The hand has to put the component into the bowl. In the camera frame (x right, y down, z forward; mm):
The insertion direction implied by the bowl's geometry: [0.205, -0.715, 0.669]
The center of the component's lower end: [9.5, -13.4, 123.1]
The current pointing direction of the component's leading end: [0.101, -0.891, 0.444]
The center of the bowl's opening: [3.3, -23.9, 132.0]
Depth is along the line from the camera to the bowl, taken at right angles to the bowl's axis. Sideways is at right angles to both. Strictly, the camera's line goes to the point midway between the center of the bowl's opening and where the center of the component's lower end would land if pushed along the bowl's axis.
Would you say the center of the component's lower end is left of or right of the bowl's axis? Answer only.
Right

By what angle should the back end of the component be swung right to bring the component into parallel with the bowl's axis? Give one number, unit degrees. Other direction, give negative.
-8

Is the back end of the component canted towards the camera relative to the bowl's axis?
No
